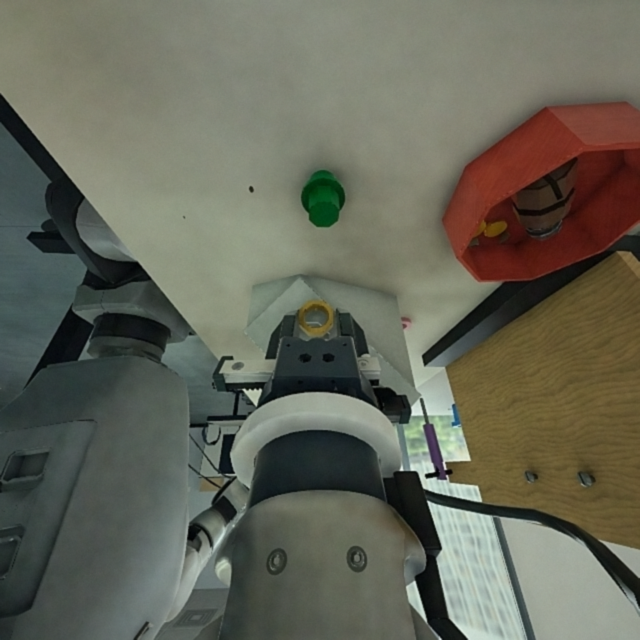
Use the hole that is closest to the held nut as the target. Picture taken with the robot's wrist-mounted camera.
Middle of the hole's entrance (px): (309, 341)
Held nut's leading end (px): (316, 320)
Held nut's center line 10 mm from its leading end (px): (315, 315)
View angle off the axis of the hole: 4°
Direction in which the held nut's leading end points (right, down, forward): [0.01, 0.39, 0.92]
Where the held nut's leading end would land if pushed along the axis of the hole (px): (316, 321)
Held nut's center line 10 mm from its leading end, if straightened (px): (316, 318)

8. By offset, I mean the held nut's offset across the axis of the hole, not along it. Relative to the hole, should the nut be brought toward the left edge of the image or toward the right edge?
It should be brought toward the left edge.

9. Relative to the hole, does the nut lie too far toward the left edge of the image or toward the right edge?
It lies too far toward the right edge.

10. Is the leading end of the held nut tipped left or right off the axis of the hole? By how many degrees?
Right, 2°

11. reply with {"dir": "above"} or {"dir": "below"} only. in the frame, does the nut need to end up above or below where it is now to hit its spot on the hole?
{"dir": "below"}

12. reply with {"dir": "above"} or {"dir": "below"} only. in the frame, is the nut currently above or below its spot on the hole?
{"dir": "above"}
